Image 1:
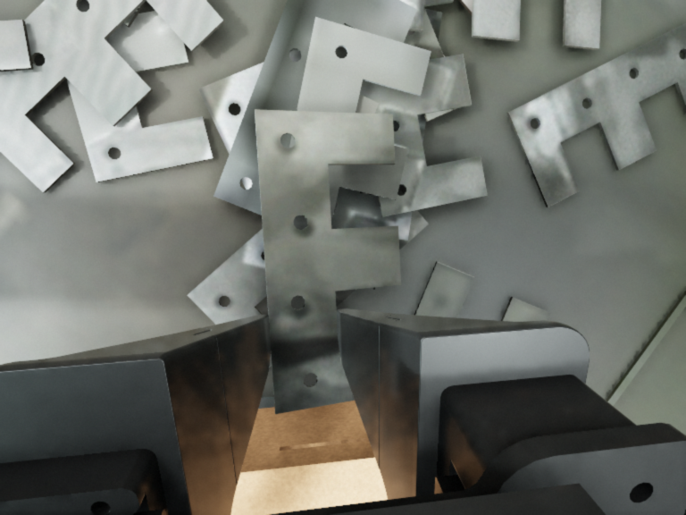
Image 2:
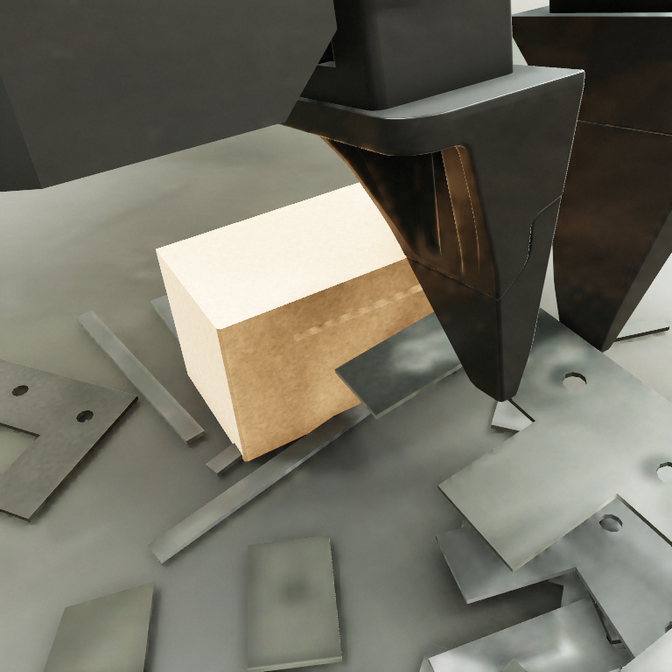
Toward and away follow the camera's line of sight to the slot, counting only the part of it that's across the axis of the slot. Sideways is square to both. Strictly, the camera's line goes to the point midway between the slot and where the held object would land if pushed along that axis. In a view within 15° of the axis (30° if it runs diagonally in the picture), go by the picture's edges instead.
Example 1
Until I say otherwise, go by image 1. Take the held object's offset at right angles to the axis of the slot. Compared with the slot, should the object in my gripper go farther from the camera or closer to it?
It should go farther from the camera.
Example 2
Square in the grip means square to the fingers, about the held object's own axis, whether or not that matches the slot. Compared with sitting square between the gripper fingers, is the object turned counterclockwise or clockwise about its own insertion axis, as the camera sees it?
Counterclockwise
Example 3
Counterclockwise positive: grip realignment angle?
-9°
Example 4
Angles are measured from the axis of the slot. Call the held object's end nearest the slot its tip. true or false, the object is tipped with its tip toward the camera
true
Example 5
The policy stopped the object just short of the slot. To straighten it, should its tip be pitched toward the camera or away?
Its tip should be pitched away from the camera.
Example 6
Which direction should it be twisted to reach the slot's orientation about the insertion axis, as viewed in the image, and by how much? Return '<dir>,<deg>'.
clockwise,9
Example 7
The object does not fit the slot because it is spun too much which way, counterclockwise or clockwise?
counterclockwise
